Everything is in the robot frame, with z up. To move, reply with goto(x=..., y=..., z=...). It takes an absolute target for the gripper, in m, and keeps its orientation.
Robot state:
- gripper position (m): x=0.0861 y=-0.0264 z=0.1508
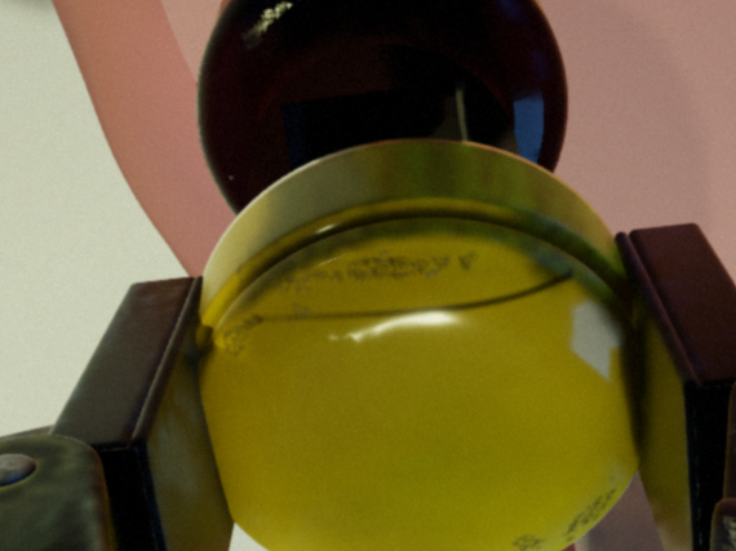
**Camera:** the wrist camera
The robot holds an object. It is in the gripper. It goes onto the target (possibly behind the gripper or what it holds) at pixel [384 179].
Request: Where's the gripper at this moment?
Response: x=0.0861 y=-0.0264 z=0.1508
